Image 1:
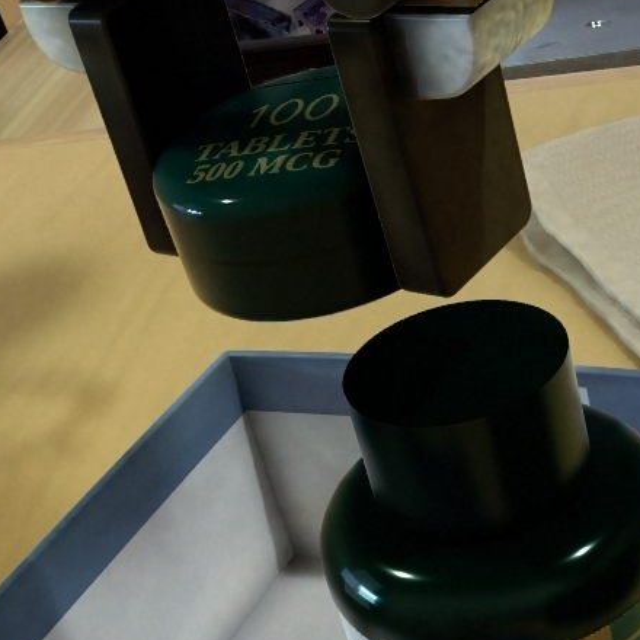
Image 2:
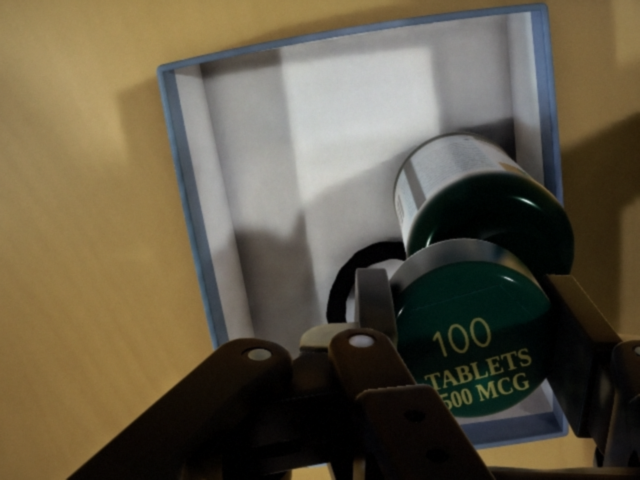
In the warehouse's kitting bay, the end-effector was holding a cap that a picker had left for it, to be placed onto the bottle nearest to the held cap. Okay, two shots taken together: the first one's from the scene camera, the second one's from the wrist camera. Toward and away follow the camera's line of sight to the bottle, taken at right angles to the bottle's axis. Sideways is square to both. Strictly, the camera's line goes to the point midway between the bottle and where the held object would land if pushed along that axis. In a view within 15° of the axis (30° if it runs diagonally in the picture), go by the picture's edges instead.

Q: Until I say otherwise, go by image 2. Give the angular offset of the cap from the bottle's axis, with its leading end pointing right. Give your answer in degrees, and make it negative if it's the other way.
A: 1

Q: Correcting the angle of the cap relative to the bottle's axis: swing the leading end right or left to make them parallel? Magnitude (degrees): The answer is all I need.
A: 1 deg left

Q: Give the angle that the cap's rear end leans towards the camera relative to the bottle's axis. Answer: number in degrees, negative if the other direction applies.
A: -1

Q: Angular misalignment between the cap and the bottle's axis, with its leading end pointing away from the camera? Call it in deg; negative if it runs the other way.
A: -1
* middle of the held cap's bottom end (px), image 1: (331, 243)
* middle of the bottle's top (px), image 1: (454, 360)
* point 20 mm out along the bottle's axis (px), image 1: (422, 229)
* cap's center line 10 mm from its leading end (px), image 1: (311, 178)
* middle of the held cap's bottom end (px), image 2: (459, 312)
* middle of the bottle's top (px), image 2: (509, 286)
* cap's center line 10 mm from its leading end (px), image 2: (465, 330)
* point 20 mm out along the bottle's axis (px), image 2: (527, 317)
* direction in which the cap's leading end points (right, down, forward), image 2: [0.05, -0.34, 0.94]
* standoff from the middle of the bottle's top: 16 mm
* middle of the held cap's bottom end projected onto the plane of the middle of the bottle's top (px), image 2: (450, 287)
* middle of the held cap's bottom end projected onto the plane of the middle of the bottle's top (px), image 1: (360, 346)

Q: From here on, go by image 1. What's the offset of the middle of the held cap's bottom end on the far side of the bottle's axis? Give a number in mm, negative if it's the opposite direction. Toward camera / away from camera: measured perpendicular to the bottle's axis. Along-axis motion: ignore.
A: 10

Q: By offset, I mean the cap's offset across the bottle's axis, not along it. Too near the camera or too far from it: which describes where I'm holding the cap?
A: Too far from it.
